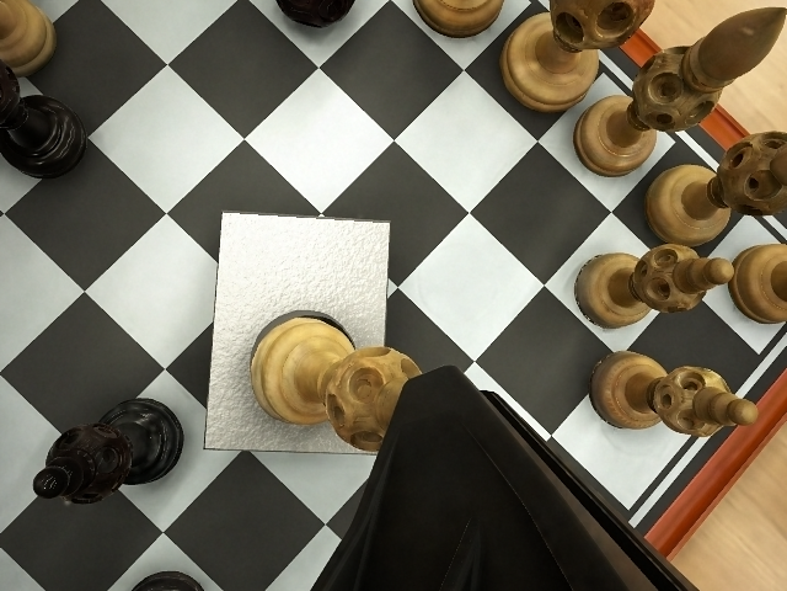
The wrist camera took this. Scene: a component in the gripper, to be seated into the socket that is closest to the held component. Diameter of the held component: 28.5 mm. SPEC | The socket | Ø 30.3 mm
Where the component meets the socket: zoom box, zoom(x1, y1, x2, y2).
zoom(170, 200, 460, 490)
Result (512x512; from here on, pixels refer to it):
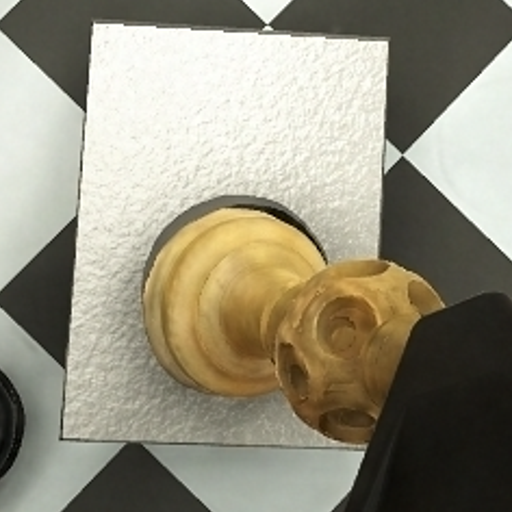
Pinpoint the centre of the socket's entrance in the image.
(236, 288)
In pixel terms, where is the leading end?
(231, 300)
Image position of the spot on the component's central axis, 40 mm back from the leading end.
(358, 341)
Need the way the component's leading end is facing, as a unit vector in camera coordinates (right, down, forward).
[-0.52, -0.01, 0.85]
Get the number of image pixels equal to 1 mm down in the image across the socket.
6.2
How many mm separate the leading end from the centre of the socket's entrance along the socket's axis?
Hard to tell when looking along the axis: roughly 4 to 22 mm. A look from the side would settle it.
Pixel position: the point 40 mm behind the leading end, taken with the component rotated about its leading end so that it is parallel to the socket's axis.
(205, 314)
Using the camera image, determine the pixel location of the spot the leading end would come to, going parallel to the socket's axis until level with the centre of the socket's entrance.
(234, 299)
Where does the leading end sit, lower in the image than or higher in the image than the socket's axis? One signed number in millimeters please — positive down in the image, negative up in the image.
2
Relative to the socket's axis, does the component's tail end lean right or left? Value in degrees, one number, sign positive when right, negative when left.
26
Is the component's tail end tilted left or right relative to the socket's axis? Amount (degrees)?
Right, 26 deg
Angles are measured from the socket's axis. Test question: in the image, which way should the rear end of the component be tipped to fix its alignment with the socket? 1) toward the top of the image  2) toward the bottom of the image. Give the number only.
1
